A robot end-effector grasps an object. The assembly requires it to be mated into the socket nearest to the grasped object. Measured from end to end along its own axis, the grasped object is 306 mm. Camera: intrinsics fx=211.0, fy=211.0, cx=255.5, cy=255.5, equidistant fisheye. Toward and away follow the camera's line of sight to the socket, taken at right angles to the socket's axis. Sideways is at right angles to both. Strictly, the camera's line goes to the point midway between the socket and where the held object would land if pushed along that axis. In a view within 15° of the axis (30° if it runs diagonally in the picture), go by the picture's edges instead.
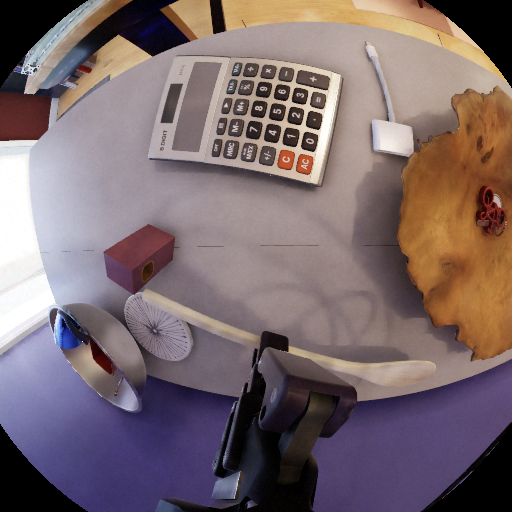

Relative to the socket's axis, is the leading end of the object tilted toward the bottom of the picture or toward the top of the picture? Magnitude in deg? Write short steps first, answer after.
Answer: Leading end at (144, 294)
50 mm back along its center line: (197, 317)
If it were straight, that would be at (195, 322)
The difference has a component of 5.4 px toward the top of the picture
At about 1.25 px/mm, that's 5.4 / 1.25 = 4.3 mm
Its back end leans asin(4.3 / 50) = 5° that way, so its leading end points toward the bottom of the picture
Answer: down, 5°
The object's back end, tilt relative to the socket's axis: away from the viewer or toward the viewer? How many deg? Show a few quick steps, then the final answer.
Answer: If it were straight, the object would be seen about 64° from end-on
It's seen about 65° from end-on
Its back end leans 65 - 64 = 1° away from the viewer, so its leading end points toward the viewer
Answer: away, 1°
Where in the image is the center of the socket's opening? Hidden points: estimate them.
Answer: (147, 271)
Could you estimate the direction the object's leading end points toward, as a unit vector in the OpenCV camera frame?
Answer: [-0.94, -0.33, 0.01]
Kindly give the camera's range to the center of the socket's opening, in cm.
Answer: 18.7 cm
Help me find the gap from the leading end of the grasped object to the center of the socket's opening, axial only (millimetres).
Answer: 6.6 mm
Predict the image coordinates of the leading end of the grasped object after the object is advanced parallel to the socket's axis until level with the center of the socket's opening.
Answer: (138, 290)
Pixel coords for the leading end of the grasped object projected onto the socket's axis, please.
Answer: (153, 274)
